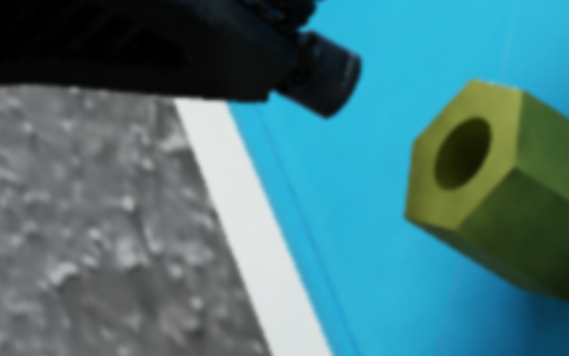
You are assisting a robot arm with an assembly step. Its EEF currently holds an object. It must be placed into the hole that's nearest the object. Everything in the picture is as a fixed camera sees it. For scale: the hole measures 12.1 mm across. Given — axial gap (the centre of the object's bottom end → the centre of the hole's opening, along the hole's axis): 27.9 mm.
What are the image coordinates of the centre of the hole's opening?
(462, 153)

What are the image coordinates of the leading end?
(340, 86)

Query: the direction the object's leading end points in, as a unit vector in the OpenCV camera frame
[0.80, 0.44, 0.42]

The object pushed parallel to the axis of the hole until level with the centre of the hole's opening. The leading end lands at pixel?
(476, 170)

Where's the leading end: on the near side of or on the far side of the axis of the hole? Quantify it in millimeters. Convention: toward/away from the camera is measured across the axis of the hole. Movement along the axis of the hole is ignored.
Near side, 5.4 mm

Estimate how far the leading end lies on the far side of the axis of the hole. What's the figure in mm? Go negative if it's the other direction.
-5.4

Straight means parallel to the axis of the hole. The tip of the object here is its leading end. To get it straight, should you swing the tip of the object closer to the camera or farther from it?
farther

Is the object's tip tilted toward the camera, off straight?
Yes.
